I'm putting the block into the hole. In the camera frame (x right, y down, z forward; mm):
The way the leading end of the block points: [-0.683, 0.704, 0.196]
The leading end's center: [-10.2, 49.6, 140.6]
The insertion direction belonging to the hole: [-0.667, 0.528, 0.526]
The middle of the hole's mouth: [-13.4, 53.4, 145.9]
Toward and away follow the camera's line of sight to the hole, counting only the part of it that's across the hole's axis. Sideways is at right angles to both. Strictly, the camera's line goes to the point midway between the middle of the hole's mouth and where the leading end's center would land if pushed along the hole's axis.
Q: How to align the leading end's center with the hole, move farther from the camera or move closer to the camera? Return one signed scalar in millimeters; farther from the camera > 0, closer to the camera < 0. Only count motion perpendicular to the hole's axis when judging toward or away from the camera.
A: 2.2

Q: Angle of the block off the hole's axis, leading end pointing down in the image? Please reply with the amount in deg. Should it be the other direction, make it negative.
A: 13

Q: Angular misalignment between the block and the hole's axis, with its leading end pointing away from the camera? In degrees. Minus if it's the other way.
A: -17
